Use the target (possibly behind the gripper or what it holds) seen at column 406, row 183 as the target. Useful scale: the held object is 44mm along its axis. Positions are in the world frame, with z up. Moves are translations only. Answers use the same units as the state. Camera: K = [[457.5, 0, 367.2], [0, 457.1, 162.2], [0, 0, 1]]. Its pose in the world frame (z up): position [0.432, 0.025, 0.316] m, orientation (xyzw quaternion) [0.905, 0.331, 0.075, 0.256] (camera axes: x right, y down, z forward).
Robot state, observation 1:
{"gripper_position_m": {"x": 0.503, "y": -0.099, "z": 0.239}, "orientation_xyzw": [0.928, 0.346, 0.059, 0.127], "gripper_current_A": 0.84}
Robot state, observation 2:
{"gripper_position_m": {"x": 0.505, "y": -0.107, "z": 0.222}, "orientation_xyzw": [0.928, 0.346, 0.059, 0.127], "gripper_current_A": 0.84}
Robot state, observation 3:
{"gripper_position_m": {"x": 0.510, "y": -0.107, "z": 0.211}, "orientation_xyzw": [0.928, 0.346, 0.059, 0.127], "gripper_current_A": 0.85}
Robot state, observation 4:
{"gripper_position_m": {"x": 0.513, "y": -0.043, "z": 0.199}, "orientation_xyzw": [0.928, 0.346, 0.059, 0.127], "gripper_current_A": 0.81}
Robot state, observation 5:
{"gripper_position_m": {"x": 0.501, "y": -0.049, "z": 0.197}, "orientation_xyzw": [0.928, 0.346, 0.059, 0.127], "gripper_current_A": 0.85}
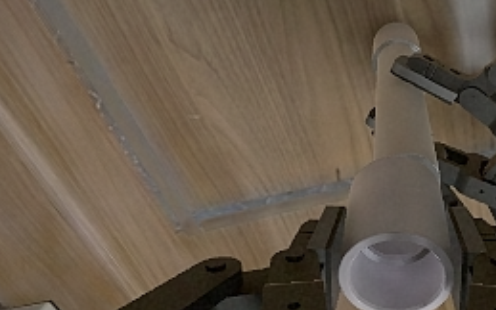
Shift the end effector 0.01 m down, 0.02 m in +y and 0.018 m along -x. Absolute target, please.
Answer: {"x": 0.483, "y": -0.029, "z": 0.187}

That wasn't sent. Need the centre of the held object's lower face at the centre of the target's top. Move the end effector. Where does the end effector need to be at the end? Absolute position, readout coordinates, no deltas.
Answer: {"x": 0.505, "y": -0.047, "z": 0.187}

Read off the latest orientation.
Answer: [0.928, 0.346, 0.059, 0.127]
